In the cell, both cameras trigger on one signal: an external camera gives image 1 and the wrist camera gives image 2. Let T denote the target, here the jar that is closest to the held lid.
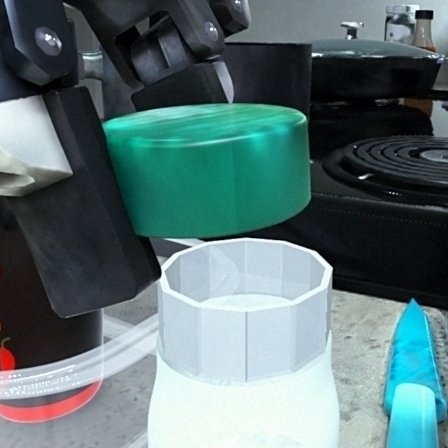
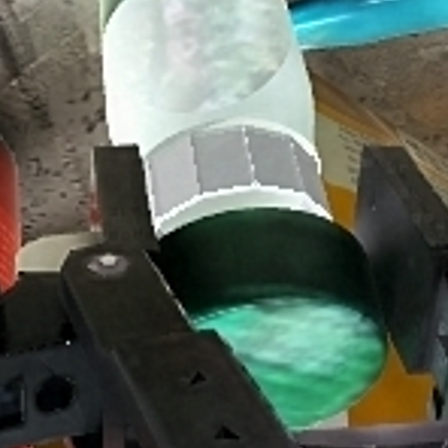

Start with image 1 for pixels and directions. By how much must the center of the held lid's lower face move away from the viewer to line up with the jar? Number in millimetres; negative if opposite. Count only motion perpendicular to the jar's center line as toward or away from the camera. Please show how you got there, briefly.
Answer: Image 1: leading end at (209, 202), jar at (245, 269)
Image 2: leading end at (247, 288), jar at (236, 250)
Let g be the gap along the axis, d the offset away from image 1's camera, and s the offset to the right in image 1
s ≈ -7.4 mm
In image 1 it looks 13.6 mm out along the axis: 0.91 g + 0.41 d + 0.01 s = 13.6
In image 2 it looks 0.5 mm across the axis (right is positive): 0.97 d + 0.25 s = 0.5
Solving: g = 13.9 mm, d = 2.4 mm
=> -2.4

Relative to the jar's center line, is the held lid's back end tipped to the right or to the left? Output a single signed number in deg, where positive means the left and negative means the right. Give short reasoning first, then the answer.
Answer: Leading end at (209, 202)
10 mm back along its center line: (206, 155)
If it were straight, that would be at (208, 155)
The difference has a component of 2.7 px to the left
At about 5.0 px/mm, that's 2.7 / 5.0 = 0.5 mm
Its back end leans asin(0.5 / 10) = 3° that way, so its leading end points to the right
=> +3

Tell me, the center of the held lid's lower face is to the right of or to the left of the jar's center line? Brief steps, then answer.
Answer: Leading end at (209, 202), jar at (245, 269)
Gap along the axis ≈ 13.9 mm
Pushed straight on, it lands at (210, 265)
Its miss has a component of 35.7 px to the left
Scale that way ≈ 4.8 px/mm
Offset = 35.7 / 4.8 = 7.4 mm
=> Left
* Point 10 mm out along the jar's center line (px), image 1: (246, 223)
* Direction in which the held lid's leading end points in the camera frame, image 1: [0.03, 0.98, 0.22]
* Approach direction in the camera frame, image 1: [-0.02, 0.98, 0.21]
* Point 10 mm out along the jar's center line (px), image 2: (245, 295)
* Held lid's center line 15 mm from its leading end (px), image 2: (260, 363)
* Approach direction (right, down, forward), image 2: [-0.09, -0.68, 0.73]
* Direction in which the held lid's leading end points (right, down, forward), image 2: [-0.07, -0.65, 0.76]
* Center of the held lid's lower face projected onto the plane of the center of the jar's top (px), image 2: (234, 223)

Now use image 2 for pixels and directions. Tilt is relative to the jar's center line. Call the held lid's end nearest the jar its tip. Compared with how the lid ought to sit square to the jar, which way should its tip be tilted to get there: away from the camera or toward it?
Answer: Toward it

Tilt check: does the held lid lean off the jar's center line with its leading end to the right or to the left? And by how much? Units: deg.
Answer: Right, 1°
